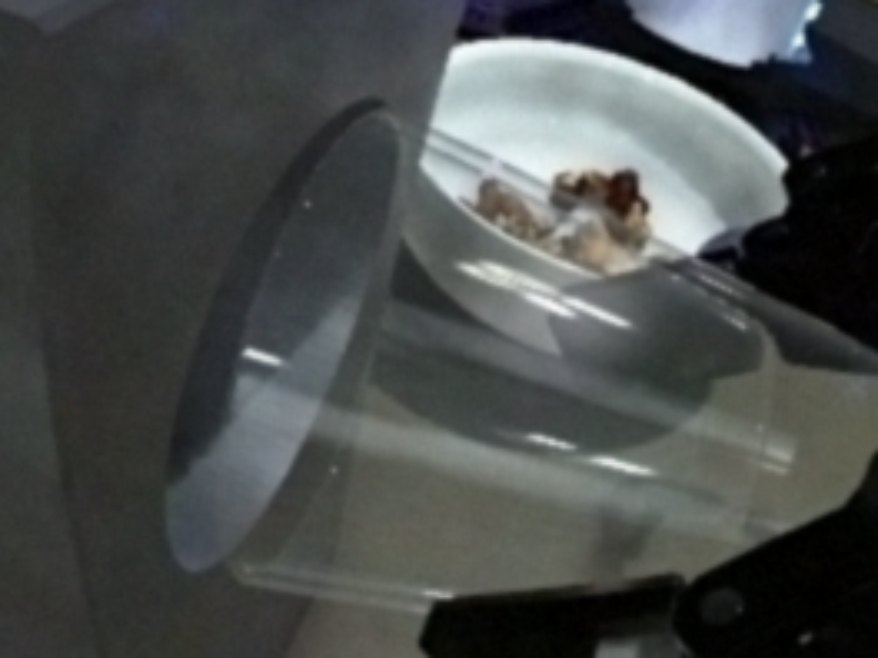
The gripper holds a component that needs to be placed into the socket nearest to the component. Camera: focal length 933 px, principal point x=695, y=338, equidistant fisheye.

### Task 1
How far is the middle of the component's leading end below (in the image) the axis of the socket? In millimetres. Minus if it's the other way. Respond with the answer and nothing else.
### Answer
-0.5

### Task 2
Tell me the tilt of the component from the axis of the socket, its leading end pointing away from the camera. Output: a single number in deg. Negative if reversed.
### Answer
+1

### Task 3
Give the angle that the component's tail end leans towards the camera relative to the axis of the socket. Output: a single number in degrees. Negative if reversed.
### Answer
+1

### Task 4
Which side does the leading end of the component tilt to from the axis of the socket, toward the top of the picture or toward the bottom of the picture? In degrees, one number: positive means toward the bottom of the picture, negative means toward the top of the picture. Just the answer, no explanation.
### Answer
+5

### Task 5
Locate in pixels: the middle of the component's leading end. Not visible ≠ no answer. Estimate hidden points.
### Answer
x=321, y=347

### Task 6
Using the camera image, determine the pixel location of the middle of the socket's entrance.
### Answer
x=292, y=338

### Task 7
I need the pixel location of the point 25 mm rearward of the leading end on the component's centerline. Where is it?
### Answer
x=472, y=395

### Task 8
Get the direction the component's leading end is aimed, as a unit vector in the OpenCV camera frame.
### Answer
[-0.95, -0.29, -0.12]

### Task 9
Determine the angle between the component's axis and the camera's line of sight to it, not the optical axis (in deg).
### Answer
75

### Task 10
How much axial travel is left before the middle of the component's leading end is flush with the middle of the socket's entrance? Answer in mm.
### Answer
4.8 mm

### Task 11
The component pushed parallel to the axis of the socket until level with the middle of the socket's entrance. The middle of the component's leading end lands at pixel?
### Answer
x=294, y=335
